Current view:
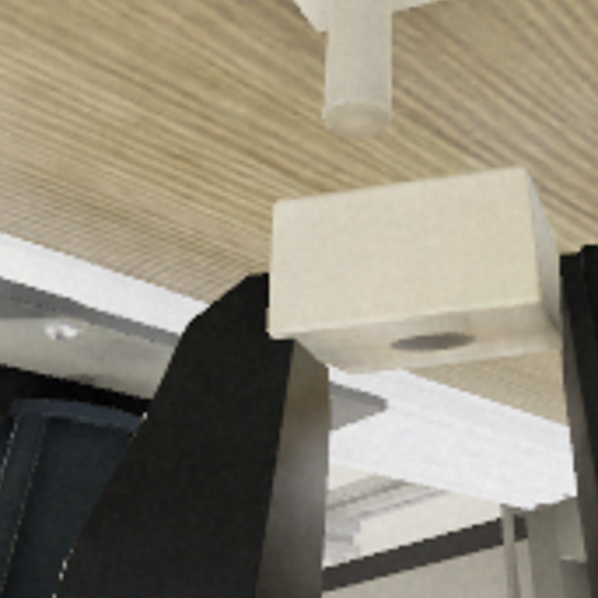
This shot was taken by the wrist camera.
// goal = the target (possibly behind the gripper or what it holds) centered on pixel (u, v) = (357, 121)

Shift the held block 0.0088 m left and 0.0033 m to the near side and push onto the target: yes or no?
No. Tilt the held block's back end 11° to the near side, pivoting on its leading end. Then make that move, and push it straight on.
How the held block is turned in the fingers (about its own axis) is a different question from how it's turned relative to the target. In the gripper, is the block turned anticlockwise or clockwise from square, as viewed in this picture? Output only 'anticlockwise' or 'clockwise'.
anticlockwise
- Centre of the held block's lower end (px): [426, 219]
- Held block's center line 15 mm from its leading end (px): [432, 343]
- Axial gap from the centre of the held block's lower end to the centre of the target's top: 0.0134 m
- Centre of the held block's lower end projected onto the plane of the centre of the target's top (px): [422, 133]
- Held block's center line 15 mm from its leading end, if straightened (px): [431, 335]
